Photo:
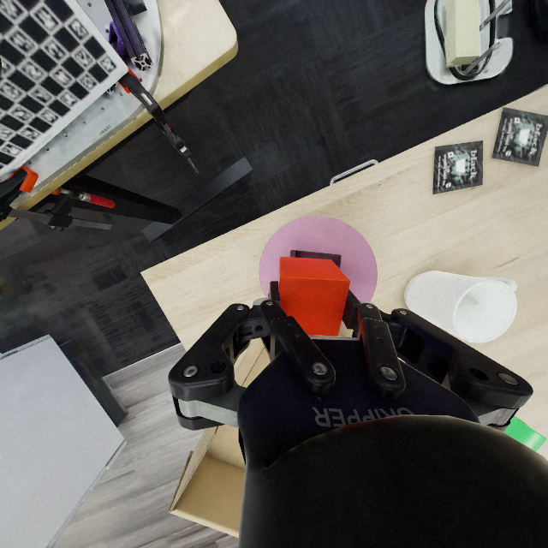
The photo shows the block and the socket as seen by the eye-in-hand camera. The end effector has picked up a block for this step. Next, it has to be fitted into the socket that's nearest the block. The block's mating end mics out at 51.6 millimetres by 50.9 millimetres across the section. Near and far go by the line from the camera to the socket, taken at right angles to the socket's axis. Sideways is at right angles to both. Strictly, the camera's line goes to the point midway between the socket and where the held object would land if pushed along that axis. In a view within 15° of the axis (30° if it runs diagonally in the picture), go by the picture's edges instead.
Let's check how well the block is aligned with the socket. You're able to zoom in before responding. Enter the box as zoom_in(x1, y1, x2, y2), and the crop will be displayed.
zoom_in(270, 210, 380, 320)
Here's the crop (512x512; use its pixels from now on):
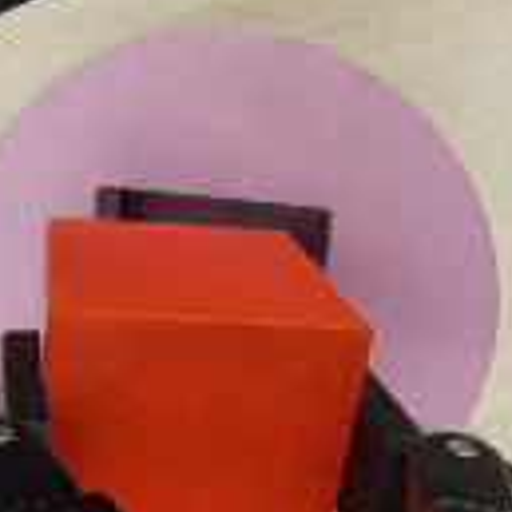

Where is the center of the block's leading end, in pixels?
[153, 332]

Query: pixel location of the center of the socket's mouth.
[197, 309]

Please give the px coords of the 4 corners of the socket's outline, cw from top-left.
[95, 184], [335, 209], [300, 434], [78, 395]

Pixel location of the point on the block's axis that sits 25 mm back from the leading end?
[168, 384]

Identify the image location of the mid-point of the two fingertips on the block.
[166, 375]

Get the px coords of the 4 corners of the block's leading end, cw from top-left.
[45, 214], [288, 229], [252, 439], [31, 425]

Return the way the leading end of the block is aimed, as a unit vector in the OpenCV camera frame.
[0.03, -0.37, 0.93]

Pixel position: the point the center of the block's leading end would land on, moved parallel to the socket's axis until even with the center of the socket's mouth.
[164, 315]

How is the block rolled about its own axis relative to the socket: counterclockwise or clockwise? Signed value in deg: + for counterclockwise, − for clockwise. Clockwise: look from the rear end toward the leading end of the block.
-1

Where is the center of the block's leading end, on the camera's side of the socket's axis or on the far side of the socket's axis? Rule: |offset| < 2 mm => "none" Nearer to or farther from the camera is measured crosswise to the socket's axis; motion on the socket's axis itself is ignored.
far side

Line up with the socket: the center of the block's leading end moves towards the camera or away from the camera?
towards
